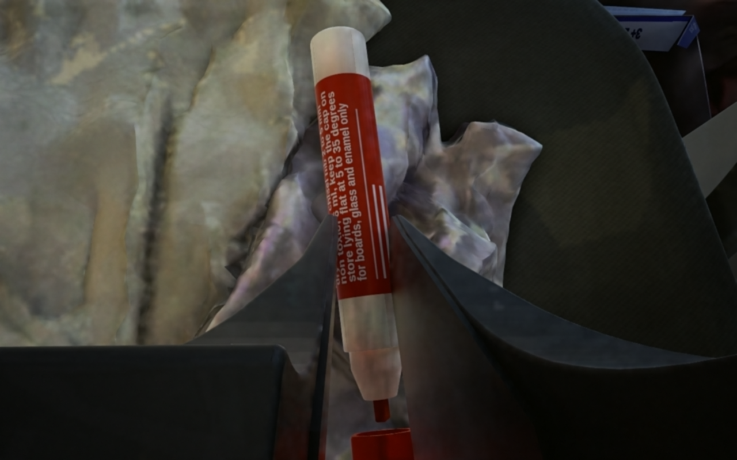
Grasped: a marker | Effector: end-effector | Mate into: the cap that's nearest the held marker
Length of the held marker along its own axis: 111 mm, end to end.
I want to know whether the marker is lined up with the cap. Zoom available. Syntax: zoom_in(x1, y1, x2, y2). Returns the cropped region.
zoom_in(300, 270, 470, 440)
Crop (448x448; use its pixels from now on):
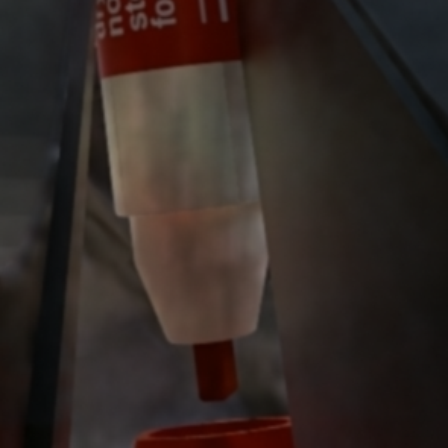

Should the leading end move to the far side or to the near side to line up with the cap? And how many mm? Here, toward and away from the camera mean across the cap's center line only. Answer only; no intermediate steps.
1.6 mm to the near side

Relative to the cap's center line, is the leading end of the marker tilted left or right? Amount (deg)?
1 degree right

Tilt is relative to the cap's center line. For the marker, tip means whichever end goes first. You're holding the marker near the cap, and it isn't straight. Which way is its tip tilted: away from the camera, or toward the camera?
away

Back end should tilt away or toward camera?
away

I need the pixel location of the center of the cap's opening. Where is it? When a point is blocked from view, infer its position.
[219, 428]

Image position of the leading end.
[219, 397]

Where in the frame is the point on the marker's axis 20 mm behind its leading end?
[195, 195]

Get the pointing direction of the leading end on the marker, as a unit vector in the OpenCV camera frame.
[0.12, 0.98, -0.17]

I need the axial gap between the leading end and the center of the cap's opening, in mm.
2.8

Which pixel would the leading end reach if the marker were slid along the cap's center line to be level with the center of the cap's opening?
[222, 426]

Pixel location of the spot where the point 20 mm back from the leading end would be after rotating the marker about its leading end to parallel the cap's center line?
[199, 195]

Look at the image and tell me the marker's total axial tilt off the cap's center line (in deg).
7

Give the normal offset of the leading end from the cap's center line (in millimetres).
1.6
